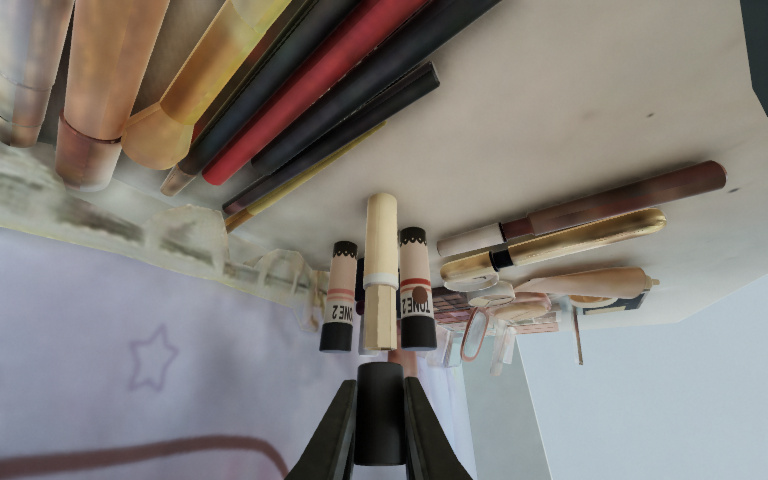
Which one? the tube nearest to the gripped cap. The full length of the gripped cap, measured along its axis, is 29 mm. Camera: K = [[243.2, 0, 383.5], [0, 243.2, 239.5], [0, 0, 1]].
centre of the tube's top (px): [379, 349]
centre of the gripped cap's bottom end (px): [380, 366]
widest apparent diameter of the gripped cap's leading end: 46 px
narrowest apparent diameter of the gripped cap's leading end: 10 px
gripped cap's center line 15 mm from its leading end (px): [380, 411]
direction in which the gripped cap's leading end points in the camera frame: [0.00, -0.78, 0.62]
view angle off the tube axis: 84 degrees
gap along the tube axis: 6.4 mm
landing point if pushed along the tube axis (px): [380, 349]
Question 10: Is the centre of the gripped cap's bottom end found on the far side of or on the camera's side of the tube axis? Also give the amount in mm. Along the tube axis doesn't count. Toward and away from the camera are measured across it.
Unclear from this view: somewhere between 3.0 mm to the camera's side and 11.0 mm to the far side. A closer look or another angle would help.
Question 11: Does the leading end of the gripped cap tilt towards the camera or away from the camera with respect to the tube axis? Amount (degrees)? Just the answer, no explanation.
8 degrees away
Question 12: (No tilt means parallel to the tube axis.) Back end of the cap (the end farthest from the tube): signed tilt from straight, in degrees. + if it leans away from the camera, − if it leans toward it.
-8°
